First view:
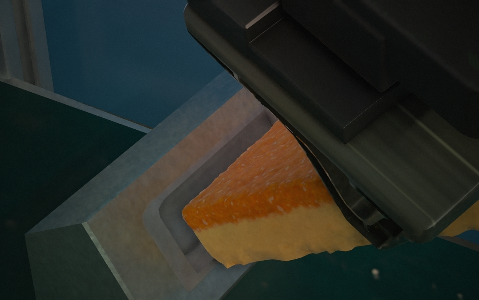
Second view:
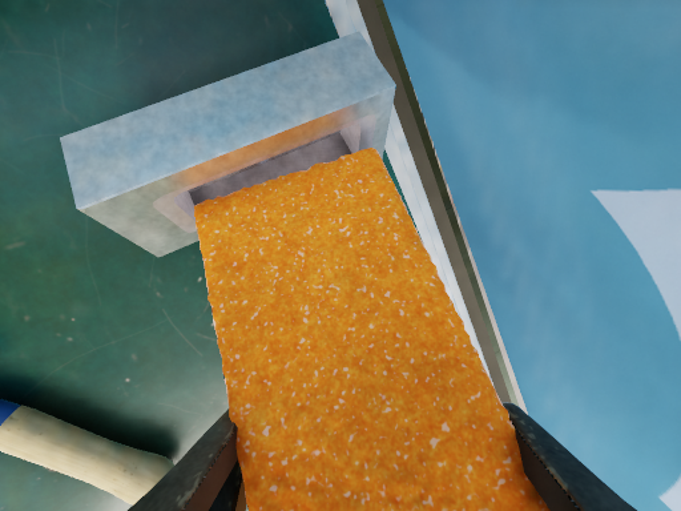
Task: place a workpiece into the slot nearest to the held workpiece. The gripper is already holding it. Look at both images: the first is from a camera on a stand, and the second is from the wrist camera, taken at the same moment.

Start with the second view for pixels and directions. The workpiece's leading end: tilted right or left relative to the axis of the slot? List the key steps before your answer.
Leading end at (291, 188)
50 mm back along its center line: (331, 310)
If it were straight, that would be at (348, 306)
The difference has a component of 16.8 px left
At about 3.03 px/mm, that's 16.8 / 3.03 = 5.5 mm
Its back end leans asin(5.5 / 50) = 6° that way, so its leading end points right
Answer: right

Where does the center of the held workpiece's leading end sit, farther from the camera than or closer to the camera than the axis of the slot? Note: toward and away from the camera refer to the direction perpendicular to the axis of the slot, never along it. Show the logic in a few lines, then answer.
The second view: leading end at (291, 188), slot at (276, 176)
The first view: leading end at (269, 172), slot at (245, 175)
Let g be the gap along the axis, d the offset away from the second view's camera, and s the offset to the right in the second view
s ≈ 3.1 mm
In the second view it looks 6.3 mm out along the axis: 0.83 g + 0.56 d - 0.01 s = 6.3
In the first view it looks 0.8 mm across the axis (down is positive): 0.88 d - 0.47 s = 0.8
Solving: g = 5.9 mm, d = 2.6 mm
Answer: farther

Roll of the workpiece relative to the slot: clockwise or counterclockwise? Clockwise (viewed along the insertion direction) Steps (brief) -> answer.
Across its leading end, its midline runs from (204, 216) to (374, 162)
Matched to the slot, that would run from (203, 215) to (374, 163)
So it's rolled about 2° counterclockwise
Answer: counterclockwise

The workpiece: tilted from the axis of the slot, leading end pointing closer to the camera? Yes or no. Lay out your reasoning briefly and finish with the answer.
If it were straight, the workpiece would be seen about 59° from end-on
It's seen about 54° from end-on
Its back end leans 59 - 54 = 5° closer to the camera, so its leading end points farther from the camera
Answer: no

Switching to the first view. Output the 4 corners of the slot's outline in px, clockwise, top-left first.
(154, 207), (289, 85), (323, 147), (195, 276)

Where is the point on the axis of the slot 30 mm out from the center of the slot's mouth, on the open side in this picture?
(318, 159)

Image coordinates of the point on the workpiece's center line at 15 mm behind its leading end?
(299, 165)

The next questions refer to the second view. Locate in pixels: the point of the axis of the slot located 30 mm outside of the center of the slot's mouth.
(307, 243)

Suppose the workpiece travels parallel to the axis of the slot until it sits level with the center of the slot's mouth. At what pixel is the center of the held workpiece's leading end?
(285, 176)

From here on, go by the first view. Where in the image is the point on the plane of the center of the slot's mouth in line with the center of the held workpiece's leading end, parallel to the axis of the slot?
(255, 175)
